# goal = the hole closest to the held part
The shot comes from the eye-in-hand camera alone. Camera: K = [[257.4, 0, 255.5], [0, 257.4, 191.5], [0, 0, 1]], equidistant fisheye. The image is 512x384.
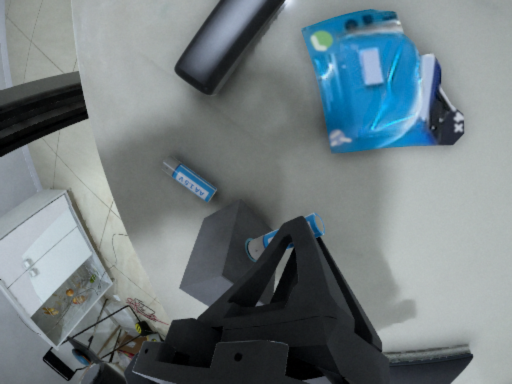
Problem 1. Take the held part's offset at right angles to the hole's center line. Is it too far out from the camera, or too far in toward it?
Too far in toward the camera, 9.4 mm.
